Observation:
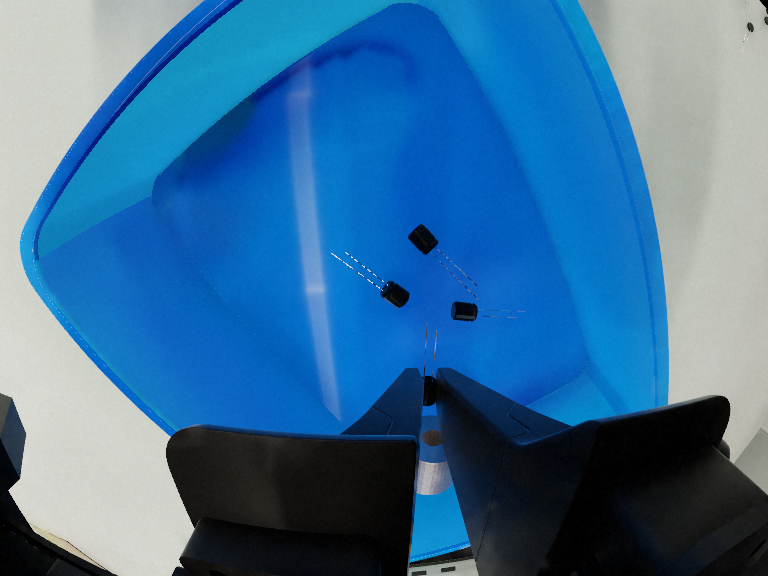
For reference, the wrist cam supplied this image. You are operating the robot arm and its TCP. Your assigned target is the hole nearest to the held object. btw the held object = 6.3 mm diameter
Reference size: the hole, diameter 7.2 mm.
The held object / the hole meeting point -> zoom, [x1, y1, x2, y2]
[330, 290, 490, 450]
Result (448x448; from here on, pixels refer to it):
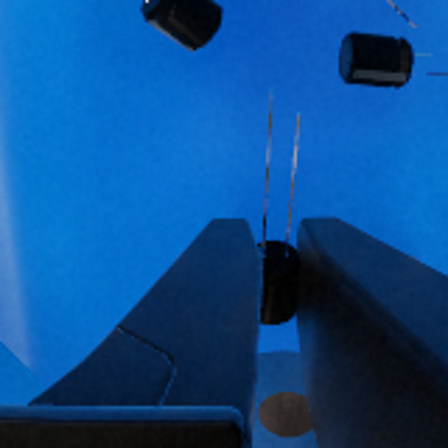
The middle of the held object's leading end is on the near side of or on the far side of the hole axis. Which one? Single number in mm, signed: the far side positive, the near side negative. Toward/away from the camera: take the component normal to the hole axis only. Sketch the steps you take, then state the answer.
Leading end at (269, 308), hole at (288, 414)
Gap along the axis ≈ 16.0 mm
Pushed straight in, it lands at (258, 399)
Its miss has a component of 11.3 px to the far side
Scale that way ≈ 6.27 px/mm
Offset = 11.3 / 6.27 = 1.8 mm
Final answer: 1.8
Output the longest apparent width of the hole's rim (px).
60 px
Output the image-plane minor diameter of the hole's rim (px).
45 px
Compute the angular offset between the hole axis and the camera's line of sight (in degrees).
39 degrees
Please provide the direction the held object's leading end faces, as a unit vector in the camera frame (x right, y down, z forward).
[0.00, 0.89, 0.46]
